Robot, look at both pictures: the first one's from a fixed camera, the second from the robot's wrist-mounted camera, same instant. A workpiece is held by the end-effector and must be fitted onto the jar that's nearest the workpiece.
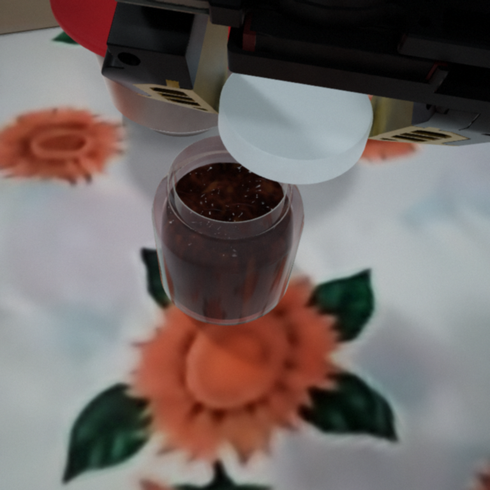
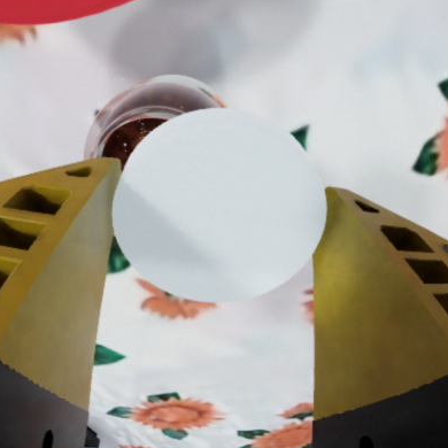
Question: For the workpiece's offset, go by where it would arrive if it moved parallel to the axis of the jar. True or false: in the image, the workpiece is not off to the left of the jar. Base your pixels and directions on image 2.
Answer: True
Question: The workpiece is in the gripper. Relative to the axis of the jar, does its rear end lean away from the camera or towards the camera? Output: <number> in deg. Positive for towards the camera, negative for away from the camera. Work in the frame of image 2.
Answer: -5
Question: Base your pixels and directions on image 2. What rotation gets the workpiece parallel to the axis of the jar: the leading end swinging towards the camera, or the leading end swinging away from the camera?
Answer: away
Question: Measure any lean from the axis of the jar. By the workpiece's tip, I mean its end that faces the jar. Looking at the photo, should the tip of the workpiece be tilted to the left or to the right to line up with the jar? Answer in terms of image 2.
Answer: To the right.
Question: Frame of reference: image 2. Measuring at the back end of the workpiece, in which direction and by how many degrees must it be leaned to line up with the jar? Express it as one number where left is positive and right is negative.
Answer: +2°
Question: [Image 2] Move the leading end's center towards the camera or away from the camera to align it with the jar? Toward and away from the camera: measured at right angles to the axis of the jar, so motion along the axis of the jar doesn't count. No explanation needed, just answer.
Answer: away
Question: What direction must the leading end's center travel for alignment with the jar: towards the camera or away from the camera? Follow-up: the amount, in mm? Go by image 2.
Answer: 7.7 mm away
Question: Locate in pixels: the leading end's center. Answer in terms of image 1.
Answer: (292, 124)
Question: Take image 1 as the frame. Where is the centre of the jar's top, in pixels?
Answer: (230, 176)
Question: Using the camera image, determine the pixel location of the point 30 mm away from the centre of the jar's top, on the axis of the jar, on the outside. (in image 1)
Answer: (233, 119)
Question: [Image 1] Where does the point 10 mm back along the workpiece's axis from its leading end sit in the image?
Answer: (296, 105)
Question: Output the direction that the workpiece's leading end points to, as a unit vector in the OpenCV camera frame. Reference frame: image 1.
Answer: [-0.07, 0.52, 0.85]
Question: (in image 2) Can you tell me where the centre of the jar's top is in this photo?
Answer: (153, 183)
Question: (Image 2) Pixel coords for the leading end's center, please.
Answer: (219, 206)
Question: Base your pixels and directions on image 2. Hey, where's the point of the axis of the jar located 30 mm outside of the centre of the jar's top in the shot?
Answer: (138, 226)
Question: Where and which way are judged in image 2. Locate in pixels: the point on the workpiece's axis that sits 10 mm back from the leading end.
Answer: (220, 227)
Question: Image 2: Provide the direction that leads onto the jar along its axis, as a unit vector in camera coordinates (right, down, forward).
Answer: [-0.07, -0.43, 0.90]
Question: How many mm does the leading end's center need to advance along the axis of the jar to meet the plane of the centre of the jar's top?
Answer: 25.3 mm
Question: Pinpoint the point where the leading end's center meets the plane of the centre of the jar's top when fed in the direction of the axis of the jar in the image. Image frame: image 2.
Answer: (217, 173)
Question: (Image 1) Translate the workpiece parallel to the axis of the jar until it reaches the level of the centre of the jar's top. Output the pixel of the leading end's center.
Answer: (285, 172)
